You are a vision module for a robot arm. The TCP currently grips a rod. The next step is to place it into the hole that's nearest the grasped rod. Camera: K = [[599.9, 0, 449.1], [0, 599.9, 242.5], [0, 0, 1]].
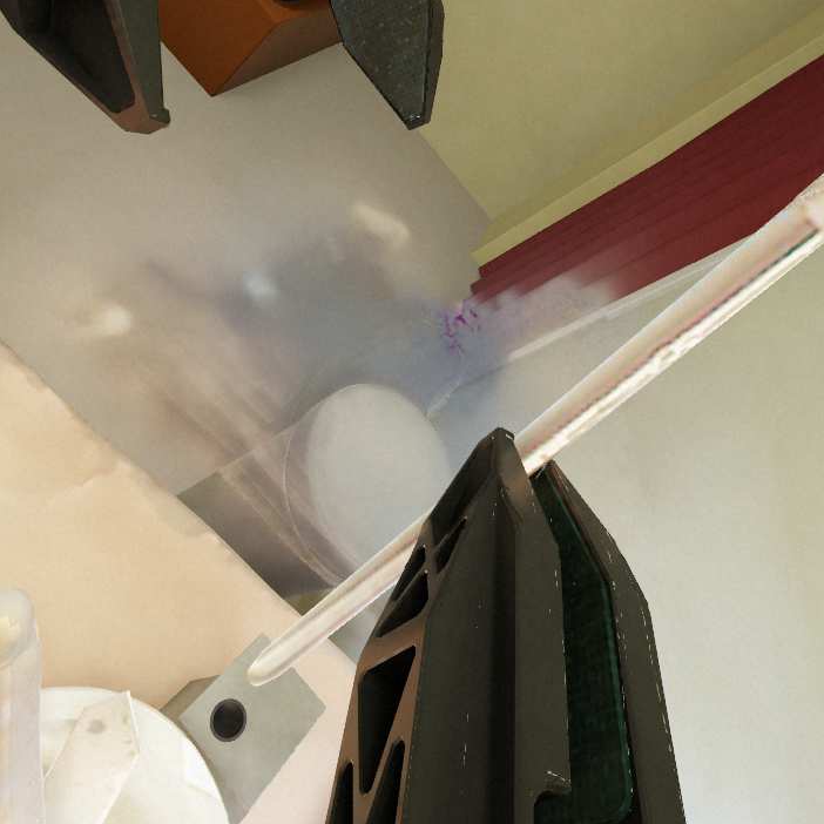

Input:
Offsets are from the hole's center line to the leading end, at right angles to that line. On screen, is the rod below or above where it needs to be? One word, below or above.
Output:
below
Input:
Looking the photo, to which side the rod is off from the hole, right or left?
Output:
Left
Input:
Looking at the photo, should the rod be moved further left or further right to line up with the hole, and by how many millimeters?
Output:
Further right, 3.1 mm
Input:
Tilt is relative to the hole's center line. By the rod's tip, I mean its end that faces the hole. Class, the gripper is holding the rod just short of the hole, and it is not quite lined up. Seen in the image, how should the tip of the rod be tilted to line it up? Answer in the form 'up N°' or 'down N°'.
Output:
down 4°
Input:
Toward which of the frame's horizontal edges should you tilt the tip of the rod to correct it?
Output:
Toward the bottom edge
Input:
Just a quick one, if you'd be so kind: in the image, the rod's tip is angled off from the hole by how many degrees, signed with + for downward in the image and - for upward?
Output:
-4°
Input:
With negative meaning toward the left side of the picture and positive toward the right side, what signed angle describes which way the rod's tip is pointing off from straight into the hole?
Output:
-8°
